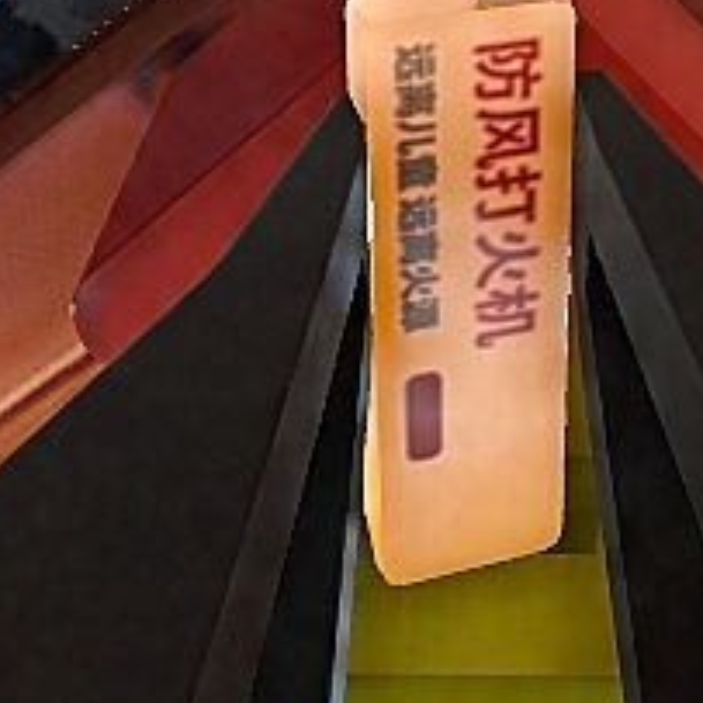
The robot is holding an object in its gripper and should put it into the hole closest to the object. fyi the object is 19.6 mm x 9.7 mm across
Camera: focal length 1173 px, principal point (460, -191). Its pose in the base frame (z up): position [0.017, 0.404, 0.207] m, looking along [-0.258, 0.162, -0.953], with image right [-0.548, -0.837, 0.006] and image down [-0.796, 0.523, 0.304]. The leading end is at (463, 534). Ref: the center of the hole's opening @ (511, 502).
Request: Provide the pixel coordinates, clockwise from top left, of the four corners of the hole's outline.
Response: (411, 454), (606, 455), (621, 554), (406, 553)
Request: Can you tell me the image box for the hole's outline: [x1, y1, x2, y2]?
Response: [406, 454, 621, 554]
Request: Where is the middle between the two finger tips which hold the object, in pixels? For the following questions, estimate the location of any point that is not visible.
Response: (471, 133)
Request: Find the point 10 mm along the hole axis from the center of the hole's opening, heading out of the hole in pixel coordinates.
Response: (513, 430)
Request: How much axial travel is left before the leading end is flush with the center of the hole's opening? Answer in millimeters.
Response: 1.2 mm
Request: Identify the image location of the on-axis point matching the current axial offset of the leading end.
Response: (511, 494)
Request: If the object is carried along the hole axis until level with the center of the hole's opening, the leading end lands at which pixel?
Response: (463, 542)
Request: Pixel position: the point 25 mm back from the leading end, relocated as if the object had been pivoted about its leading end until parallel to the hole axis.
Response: (467, 340)
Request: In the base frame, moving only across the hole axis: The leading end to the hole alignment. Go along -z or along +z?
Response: -z
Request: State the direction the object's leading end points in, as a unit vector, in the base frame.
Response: [-0.84, 0.54, 0.01]
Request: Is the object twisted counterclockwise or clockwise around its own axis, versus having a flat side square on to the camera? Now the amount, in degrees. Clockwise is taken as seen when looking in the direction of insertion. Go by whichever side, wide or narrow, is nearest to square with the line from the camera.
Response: 15° counterclockwise
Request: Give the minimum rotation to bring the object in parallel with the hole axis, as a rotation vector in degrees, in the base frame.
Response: [0, 0, -1]
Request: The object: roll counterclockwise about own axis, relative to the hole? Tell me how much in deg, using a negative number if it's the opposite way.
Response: 15
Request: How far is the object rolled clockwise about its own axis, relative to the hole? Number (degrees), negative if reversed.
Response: -15
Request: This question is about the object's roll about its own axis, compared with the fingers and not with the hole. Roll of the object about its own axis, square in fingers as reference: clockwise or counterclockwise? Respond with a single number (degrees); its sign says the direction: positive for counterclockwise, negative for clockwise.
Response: 14
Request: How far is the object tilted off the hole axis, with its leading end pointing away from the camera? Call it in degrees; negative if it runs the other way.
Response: 0
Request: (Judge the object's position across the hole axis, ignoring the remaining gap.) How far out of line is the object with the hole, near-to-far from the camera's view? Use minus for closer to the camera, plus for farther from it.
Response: -5.2 mm
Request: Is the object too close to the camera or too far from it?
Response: Too close
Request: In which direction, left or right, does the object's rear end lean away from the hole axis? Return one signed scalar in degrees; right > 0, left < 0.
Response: -1
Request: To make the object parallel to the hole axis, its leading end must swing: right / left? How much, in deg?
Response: 1° left
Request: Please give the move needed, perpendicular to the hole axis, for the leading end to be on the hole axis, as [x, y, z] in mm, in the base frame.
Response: [-3.0, -4.4, -4.9]
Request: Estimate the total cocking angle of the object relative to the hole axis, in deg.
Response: 1
